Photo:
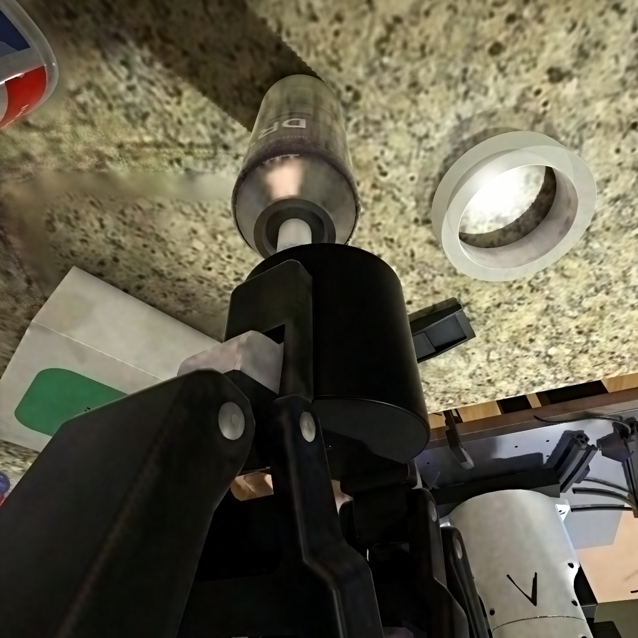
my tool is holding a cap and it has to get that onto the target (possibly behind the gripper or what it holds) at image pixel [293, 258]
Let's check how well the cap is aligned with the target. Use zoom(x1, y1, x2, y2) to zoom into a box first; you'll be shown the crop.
zoom(180, 210, 420, 450)
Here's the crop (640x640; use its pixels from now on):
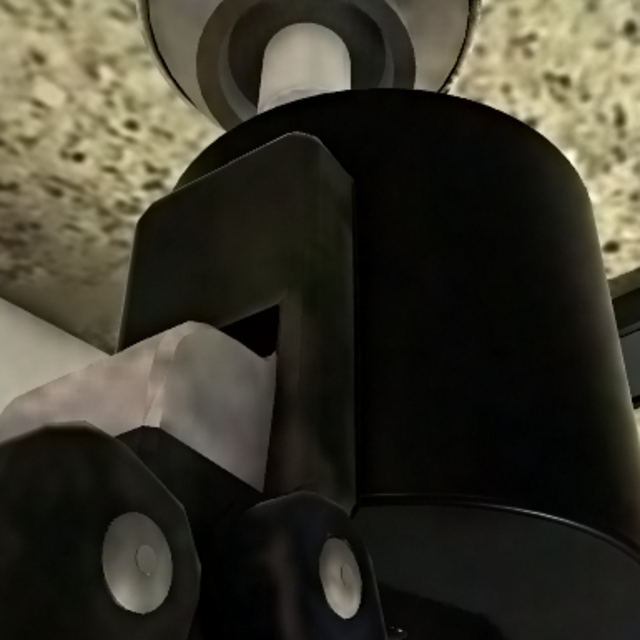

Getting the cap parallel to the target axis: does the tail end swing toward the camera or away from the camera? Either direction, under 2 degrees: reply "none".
Toward

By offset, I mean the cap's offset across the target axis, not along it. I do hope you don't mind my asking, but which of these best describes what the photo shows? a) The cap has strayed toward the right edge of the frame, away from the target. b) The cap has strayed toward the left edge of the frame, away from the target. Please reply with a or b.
a

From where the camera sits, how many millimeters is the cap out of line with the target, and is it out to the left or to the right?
9 mm, to the right

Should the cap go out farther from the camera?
No

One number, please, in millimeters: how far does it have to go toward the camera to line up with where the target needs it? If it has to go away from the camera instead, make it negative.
+7 mm

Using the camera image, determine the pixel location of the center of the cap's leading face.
x=378, y=252

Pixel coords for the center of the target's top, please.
x=303, y=128

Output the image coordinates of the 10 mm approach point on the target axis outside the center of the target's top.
x=301, y=174

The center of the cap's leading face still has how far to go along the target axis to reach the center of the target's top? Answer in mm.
17 mm

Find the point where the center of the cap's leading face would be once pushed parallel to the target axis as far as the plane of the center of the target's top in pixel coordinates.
x=375, y=172

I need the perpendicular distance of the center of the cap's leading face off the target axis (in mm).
11 mm
